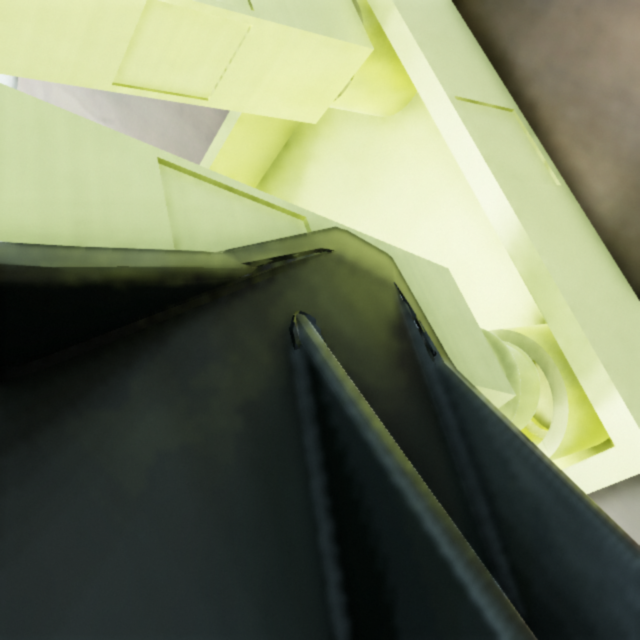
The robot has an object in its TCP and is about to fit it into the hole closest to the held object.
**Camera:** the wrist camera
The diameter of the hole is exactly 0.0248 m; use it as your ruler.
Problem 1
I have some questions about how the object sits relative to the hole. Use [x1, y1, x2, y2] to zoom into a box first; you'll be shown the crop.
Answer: [390, 300, 640, 550]
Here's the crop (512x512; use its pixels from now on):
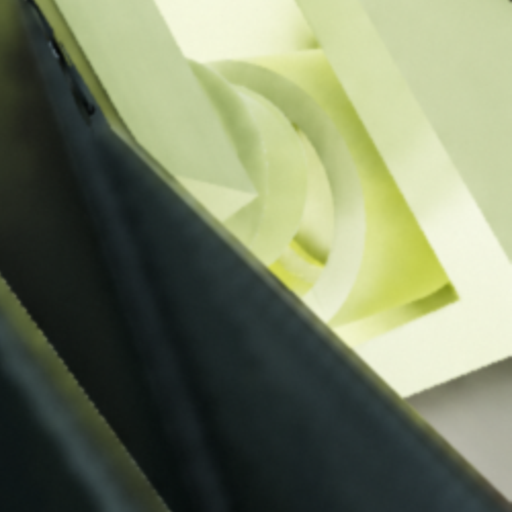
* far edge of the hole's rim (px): [148, 221]
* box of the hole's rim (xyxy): [144, 91, 334, 314]
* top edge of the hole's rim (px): [203, 94]
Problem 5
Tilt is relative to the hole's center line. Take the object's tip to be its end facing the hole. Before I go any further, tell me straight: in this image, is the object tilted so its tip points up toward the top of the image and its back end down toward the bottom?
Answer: No
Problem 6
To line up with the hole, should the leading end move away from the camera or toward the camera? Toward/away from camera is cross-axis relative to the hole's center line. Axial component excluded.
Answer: away
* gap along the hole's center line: 5.4 mm
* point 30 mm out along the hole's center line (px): [44, 246]
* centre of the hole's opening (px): [232, 203]
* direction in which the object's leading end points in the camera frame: [0.76, 0.21, 0.62]
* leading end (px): [225, 186]
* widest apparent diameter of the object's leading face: 195 px
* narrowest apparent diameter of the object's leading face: 163 px
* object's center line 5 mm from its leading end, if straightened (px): [196, 192]
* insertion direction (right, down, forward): [0.79, -0.06, 0.62]
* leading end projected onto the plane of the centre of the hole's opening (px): [256, 180]
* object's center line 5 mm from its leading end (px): [197, 179]
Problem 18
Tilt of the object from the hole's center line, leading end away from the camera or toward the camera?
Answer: away
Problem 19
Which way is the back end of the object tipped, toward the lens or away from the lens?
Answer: Toward the lens
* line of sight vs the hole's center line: 37°
